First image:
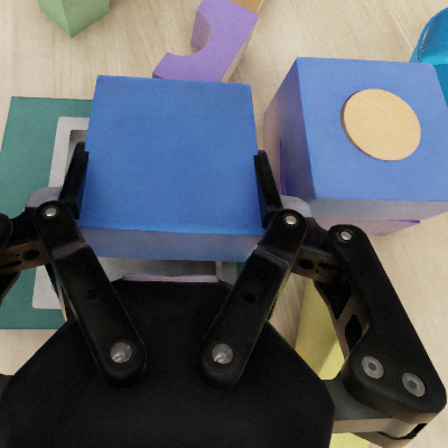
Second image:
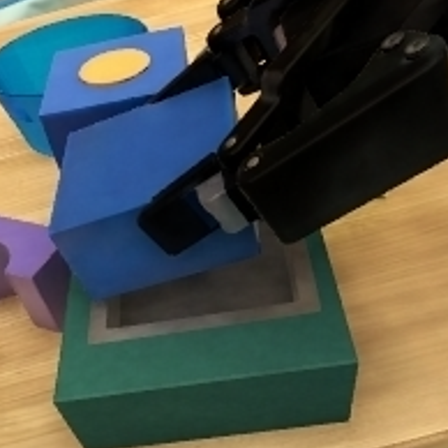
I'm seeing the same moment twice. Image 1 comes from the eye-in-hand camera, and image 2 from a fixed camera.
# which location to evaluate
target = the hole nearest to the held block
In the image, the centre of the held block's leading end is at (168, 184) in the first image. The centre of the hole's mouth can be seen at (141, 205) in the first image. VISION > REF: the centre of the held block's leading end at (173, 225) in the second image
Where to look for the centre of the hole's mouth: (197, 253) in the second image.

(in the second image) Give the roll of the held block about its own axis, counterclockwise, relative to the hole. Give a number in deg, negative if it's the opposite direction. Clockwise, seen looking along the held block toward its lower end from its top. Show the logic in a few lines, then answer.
Across its lower end, its midline runs from (99, 248) to (254, 201)
Matched to the hole, that would run from (99, 249) to (254, 200)
So it's rolled about 1° clockwise
Answer: -1
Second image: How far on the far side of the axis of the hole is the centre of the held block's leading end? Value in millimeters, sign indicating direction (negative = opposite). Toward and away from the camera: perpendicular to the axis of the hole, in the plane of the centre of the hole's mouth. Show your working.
The second image: lower end at (173, 225), hole at (197, 253)
The first image: lower end at (168, 184), hole at (141, 205)
Let g be the gap along the axis, d the offset away from the second image's camera, and s the offset to the right in the second image
s ≈ -7.9 mm
In the second image it looks 13.7 mm out along the axis: 0.79 g + 0.61 d + 0.01 s = 13.7
In the first image it looks 13.9 mm across the axis (right is positive): 1.0 d + 0.02 s = 13.9
Solving: g = 6.6 mm, d = 14.1 mm
Answer: 14.1
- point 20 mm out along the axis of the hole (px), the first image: (141, 194)
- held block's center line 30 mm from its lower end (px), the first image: (171, 153)
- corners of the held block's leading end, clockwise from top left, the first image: (102, 119), (236, 126), (247, 262), (82, 257)
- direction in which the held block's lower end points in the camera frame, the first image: [-0.08, 0.57, 0.82]
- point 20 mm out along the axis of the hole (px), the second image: (189, 214)
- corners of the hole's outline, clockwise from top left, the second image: (113, 214), (276, 187), (301, 301), (104, 329)
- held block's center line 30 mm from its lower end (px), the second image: (148, 166)
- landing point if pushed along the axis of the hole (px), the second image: (176, 237)
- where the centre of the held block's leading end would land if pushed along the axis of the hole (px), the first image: (167, 188)
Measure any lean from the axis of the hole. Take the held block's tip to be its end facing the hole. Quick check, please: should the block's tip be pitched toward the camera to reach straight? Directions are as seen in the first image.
No
